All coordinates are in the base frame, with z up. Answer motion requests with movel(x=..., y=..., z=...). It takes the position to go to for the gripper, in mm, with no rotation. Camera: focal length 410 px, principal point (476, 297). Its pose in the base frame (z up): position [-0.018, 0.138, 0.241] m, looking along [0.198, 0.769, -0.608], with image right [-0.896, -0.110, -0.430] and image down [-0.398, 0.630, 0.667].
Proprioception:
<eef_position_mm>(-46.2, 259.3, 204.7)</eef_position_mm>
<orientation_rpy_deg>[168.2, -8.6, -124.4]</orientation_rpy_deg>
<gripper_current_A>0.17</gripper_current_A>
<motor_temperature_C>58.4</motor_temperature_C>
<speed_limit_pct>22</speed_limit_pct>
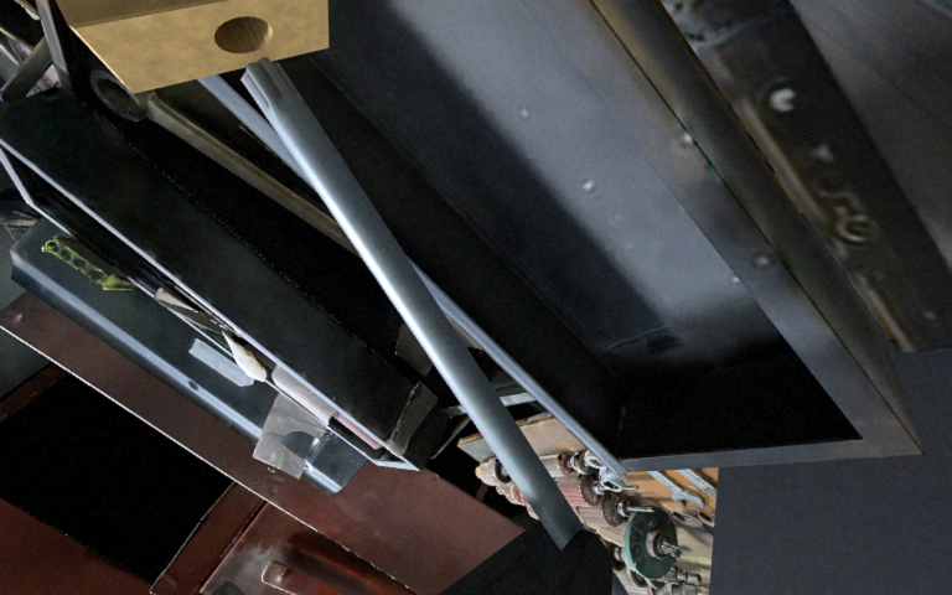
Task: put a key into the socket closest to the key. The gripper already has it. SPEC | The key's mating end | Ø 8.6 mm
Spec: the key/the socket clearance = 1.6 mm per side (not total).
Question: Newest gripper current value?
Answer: 0.17 A
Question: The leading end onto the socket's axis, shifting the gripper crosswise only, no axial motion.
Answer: movel(x=-45.5, y=260.7, z=203.6)
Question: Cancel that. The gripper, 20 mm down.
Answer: movel(x=-46.2, y=259.3, z=184.7)
